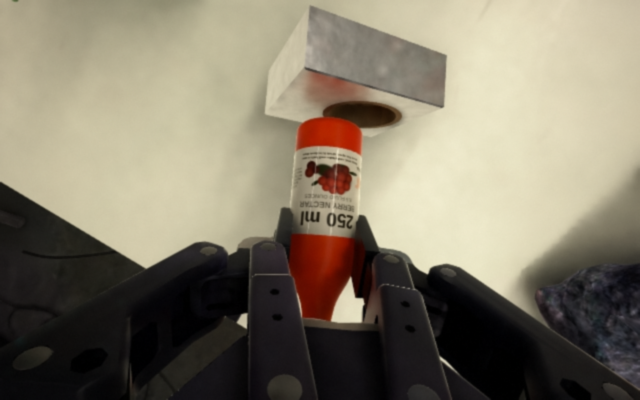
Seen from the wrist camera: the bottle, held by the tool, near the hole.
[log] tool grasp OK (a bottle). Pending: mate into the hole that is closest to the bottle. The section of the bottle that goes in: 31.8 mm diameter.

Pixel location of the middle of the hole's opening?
[361, 116]
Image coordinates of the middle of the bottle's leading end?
[330, 128]
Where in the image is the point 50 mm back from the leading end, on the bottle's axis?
[323, 230]
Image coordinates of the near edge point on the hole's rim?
[364, 103]
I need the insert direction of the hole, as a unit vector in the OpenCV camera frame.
[0.08, -0.99, 0.08]
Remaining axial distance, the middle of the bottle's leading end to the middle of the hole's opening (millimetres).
8 mm
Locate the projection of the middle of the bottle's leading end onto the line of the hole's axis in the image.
[360, 132]
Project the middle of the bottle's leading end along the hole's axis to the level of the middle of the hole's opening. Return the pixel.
[331, 111]
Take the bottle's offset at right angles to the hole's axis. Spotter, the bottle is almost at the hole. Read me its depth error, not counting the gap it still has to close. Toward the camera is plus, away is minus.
+4 mm
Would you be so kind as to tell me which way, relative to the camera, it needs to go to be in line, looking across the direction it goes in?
Away from the camera
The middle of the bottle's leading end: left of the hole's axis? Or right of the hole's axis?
left
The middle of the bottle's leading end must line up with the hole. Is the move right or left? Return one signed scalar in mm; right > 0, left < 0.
15
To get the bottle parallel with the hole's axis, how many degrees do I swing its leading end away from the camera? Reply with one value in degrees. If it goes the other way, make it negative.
-5
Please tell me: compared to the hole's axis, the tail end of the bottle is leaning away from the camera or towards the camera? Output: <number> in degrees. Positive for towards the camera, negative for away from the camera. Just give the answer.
5
